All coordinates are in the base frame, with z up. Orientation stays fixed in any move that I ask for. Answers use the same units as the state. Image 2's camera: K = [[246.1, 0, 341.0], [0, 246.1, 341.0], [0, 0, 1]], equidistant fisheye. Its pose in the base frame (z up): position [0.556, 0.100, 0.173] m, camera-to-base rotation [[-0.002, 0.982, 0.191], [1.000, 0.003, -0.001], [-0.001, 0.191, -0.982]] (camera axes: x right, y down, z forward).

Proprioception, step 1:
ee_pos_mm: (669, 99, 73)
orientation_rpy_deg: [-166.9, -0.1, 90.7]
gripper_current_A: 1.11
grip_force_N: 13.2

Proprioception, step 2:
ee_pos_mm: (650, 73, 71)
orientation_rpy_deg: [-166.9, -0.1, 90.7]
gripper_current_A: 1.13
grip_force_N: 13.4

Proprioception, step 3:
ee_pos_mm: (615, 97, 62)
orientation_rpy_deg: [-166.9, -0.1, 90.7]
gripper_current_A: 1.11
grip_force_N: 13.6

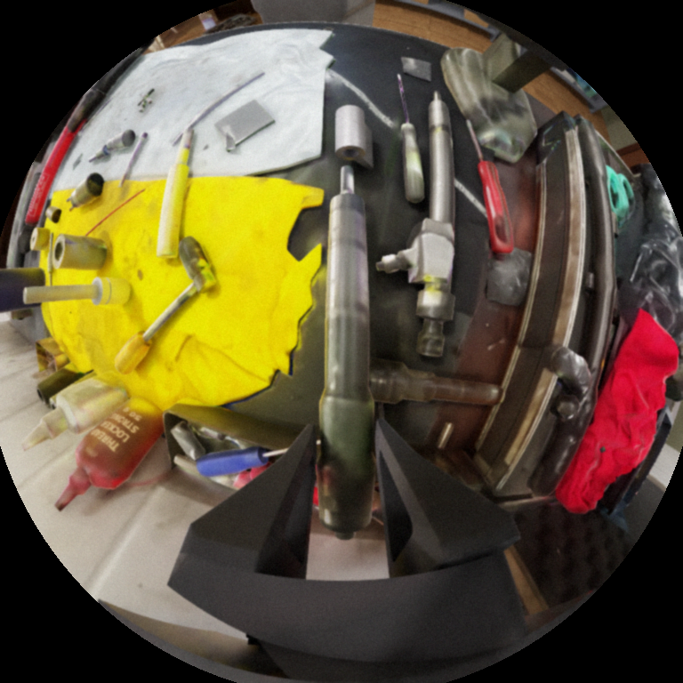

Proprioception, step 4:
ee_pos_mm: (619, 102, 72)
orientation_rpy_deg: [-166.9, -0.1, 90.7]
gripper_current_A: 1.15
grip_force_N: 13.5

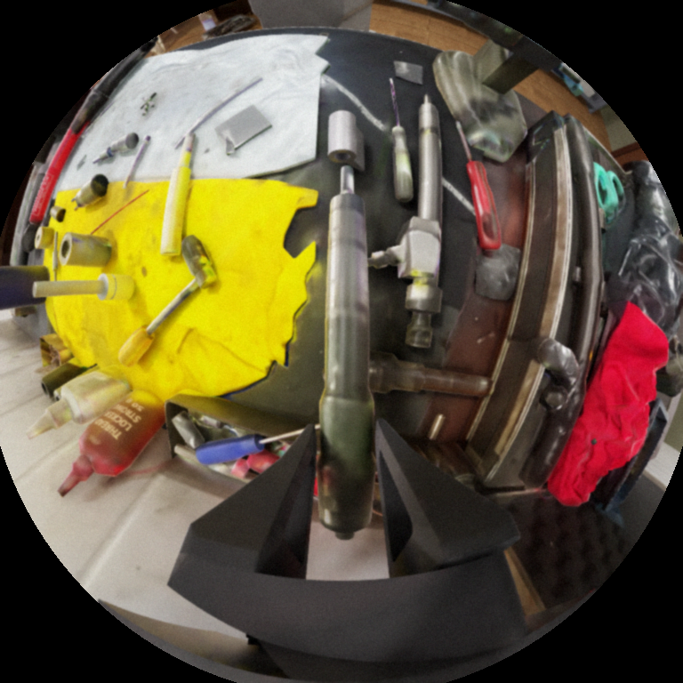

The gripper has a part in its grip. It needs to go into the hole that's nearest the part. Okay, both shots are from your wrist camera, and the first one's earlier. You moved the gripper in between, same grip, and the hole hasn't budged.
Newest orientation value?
[-166.9, -0.1, 90.7]

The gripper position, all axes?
(619, 102, 72)
